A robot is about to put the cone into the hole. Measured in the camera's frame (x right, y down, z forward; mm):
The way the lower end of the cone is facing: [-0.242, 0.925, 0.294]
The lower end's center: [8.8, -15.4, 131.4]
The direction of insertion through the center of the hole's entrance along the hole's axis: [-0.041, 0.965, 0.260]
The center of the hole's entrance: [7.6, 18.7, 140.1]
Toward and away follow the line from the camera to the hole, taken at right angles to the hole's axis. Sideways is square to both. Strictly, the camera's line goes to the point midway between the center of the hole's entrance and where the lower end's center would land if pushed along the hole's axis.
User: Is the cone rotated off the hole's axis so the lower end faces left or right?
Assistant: left

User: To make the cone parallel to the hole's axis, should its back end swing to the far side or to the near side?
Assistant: far side

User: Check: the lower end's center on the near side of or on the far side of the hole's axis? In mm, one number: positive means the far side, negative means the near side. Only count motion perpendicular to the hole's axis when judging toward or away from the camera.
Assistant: 0.4
